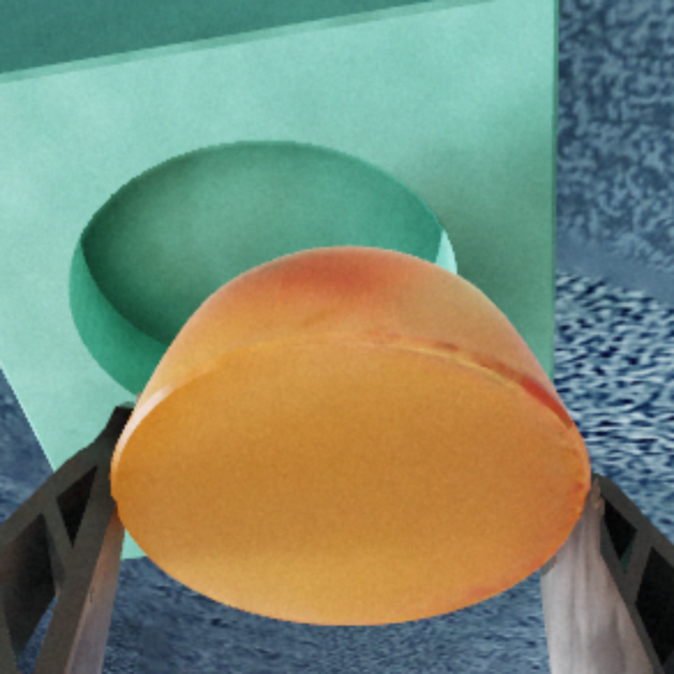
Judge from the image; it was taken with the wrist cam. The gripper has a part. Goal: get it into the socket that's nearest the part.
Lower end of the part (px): [345, 362]
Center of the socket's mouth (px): [264, 302]
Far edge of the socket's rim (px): [276, 429]
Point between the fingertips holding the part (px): [346, 365]
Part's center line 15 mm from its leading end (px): [348, 490]
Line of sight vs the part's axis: 46 degrees
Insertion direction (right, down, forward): [-0.04, -0.69, 0.73]
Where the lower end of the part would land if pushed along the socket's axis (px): [340, 309]
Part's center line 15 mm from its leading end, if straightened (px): [359, 488]
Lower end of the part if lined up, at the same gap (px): [265, 356]

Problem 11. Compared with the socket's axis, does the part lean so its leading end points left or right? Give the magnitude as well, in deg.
Right, 4 degrees

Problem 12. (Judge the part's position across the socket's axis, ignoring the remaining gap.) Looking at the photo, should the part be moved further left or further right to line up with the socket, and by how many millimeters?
Further left, 7.5 mm

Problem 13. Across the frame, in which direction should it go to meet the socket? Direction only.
left

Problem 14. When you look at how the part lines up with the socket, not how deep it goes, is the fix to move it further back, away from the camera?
No

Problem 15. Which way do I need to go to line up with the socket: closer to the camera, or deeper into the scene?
Closer to the camera.
